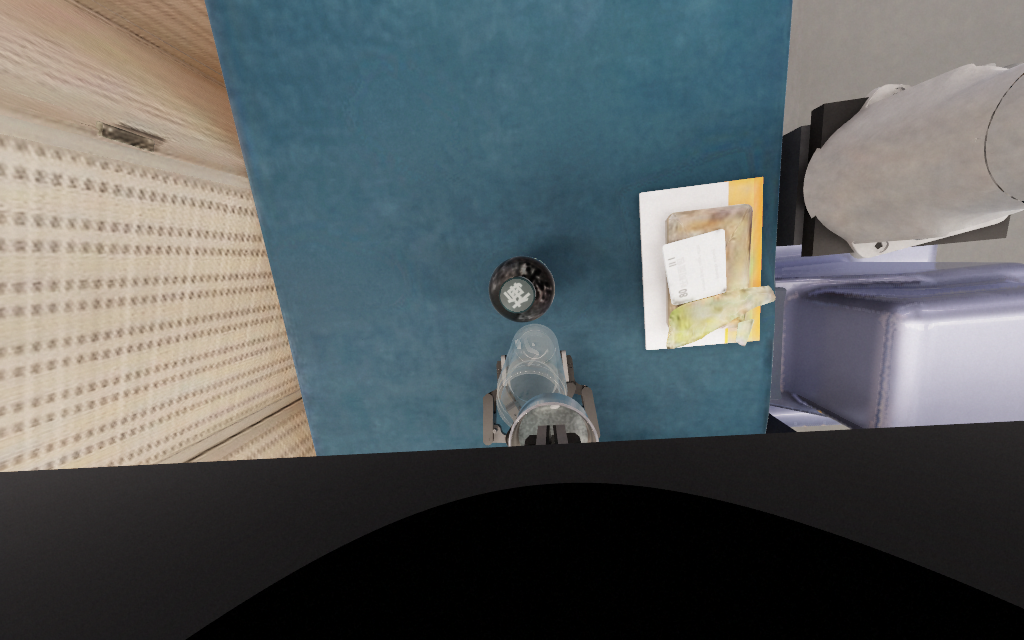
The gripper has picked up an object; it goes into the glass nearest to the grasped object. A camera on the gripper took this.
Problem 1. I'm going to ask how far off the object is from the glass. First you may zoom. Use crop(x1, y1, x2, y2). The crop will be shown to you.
crop(390, 280, 600, 490)
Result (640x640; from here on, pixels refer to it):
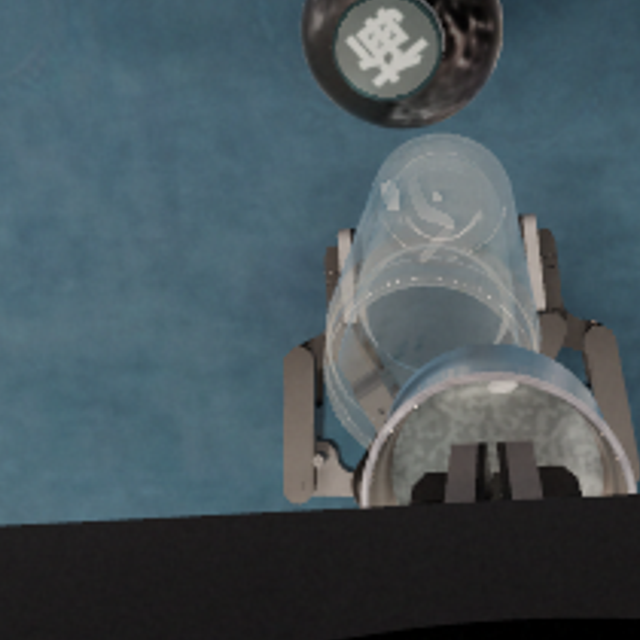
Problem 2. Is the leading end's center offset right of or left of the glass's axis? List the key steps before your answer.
Leading end at x=494, y=454, glass at x=429, y=374
Gap along the axis ≈ 70.6 mm
Pushed straight in, it lands at x=486, y=318
Its miss has a component of 56.5 px right
Scale that way ≈ 3.52 px/mm
Offset = 56.5 / 3.52 = 16.1 mm
So: right
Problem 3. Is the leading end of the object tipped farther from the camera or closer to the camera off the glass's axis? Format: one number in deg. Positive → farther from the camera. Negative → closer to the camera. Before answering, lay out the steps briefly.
If it were straight, the object would be seen about 31° from end-on
It's seen about 25° from end-on
Its back end leans 31 - 25 = 6° closer to the camera, so its leading end points farther from the camera
So: 6
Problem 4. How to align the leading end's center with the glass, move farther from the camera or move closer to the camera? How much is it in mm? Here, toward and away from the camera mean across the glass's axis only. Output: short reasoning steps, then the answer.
Leading end at x=494, y=454, glass at x=429, y=374
Gap along the axis ≈ 70.6 mm
Pushed straight in, it lands at x=486, y=318
Its miss has a component of 58.8 px closer to the camera
Scale that way ≈ 3.27 px/mm
Offset = 58.8 / 3.27 = 18.0 mm
So: farther, 18.0 mm
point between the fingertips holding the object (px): x=497, y=508
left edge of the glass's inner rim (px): x=335, y=370
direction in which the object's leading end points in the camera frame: [0.11, -0.09, 0.99]
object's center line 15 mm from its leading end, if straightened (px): x=497, y=496
